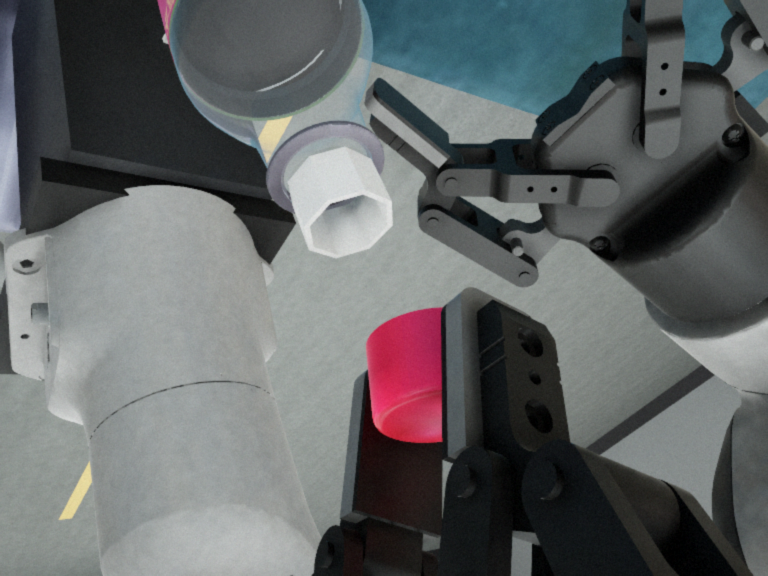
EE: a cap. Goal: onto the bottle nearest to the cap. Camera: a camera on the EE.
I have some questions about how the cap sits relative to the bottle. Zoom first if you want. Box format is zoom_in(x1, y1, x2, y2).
zoom_in(160, 130, 560, 530)
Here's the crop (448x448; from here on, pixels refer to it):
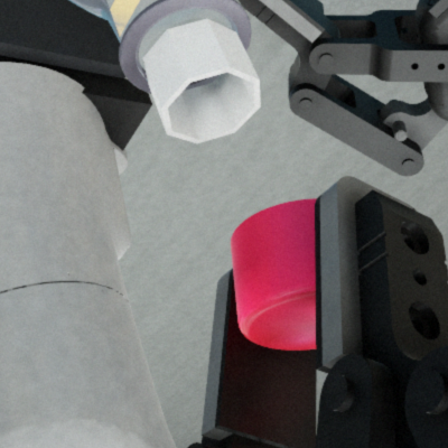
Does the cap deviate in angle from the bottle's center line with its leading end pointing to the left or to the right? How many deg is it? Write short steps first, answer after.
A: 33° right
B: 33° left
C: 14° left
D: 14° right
Leading end at (302, 237)
10 mm back along its center line: (309, 281)
If it were straight, that would be at (321, 278)
The difference has a component of 11.9 px to the left
At about 5.04 px/mm, that's 11.9 / 5.04 = 2.4 mm
Its back end leans asin(2.4 / 10) = 14° that way, so its leading end points to the right
Answer: D
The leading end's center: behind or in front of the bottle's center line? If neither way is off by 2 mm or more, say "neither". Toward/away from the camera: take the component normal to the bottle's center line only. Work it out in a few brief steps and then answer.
Leading end at (302, 237), bottle at (212, 107)
Gap along the axis ≈ 36.1 mm
Pushed straight on, it lands at (245, 110)
Its miss has a component of 16.0 px away from the viewer
Scale that way ≈ 2.73 px/mm
Offset = 16.0 / 2.73 = 5.9 mm
Answer: behind
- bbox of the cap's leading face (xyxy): [230, 198, 374, 270]
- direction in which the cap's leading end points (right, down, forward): [-0.10, -0.83, 0.55]
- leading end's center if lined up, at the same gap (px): (267, 237)
